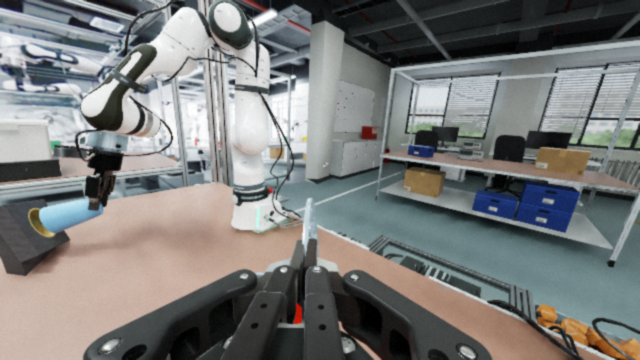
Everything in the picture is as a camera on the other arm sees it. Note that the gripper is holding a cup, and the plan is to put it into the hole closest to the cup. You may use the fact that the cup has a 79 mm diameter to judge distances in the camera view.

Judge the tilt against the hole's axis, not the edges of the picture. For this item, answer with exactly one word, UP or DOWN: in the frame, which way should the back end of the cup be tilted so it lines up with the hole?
UP
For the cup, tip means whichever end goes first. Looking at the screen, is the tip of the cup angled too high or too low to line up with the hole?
Too high
